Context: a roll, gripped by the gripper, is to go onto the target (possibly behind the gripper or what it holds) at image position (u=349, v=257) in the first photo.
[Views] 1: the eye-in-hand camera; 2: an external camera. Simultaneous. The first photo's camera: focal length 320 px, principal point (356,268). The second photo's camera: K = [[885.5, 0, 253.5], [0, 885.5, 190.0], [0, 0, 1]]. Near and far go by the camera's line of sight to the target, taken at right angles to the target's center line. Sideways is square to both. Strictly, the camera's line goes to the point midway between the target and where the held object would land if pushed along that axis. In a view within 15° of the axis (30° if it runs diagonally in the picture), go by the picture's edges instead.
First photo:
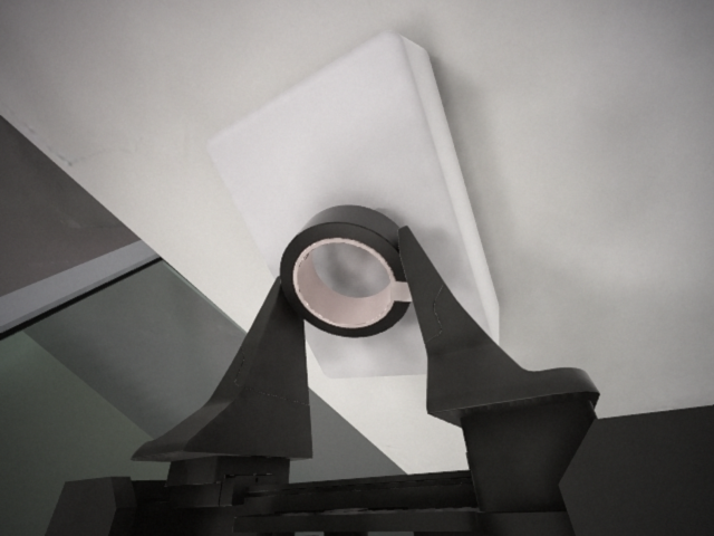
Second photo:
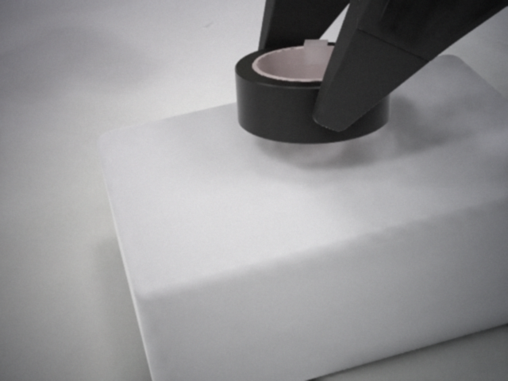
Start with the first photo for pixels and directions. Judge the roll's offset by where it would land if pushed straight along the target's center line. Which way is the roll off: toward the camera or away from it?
Toward the camera, 6.2 mm.
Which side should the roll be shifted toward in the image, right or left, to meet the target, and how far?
Left, 3.2 mm
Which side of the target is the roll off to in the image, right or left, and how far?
Right, 3.2 mm
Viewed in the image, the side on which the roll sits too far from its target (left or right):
Right
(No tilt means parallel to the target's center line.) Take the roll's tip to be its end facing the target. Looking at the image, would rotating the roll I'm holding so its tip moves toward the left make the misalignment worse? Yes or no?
Yes
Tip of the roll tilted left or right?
Left
